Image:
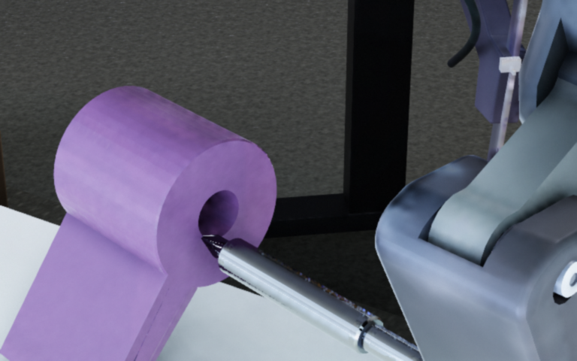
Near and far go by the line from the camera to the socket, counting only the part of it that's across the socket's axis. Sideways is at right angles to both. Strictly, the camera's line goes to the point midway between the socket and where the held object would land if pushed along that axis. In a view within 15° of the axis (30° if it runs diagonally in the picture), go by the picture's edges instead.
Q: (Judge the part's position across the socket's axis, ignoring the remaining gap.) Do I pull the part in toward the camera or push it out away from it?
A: Push it out away from the camera, 1.7 mm.
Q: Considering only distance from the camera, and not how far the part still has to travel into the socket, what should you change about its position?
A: Move it farther from the camera
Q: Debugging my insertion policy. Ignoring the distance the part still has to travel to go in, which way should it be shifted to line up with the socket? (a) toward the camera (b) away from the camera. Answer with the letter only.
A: b
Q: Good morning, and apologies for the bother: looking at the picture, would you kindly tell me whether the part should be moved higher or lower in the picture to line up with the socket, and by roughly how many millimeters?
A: Higher, by 7.1 mm
